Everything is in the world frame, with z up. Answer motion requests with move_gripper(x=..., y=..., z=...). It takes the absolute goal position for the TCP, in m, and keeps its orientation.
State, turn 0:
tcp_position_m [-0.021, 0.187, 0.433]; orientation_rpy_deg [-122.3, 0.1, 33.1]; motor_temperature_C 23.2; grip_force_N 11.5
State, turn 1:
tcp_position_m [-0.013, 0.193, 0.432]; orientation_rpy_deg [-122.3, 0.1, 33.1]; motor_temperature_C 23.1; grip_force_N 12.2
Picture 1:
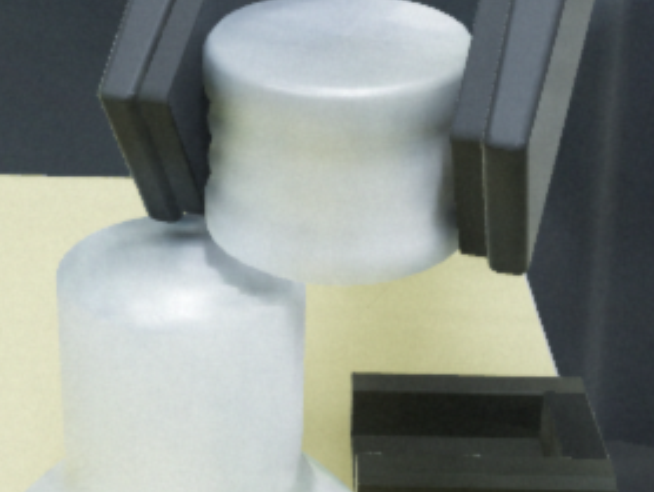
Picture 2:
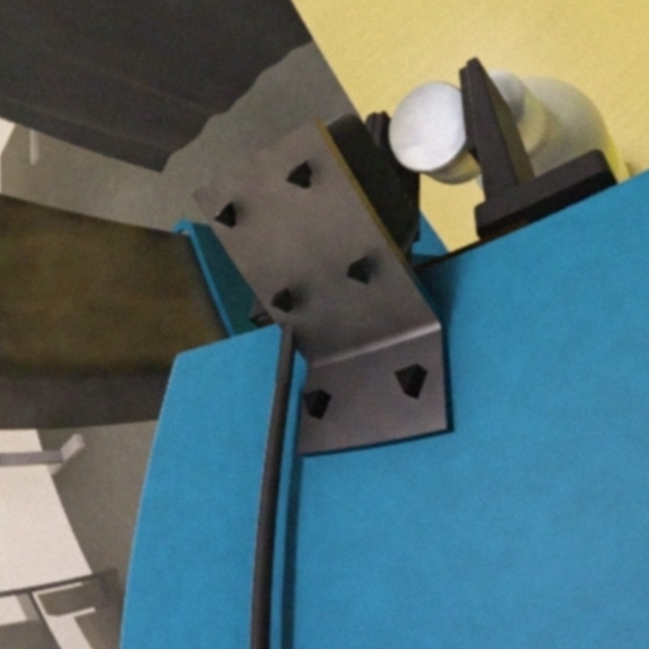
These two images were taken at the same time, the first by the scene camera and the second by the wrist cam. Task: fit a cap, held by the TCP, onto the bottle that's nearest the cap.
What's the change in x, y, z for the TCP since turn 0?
[0.008, 0.006, -0.001]
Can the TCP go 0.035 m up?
move_gripper(x=-0.013, y=0.193, z=0.467)
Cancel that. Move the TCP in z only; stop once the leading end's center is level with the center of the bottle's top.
move_gripper(x=-0.013, y=0.193, z=0.428)
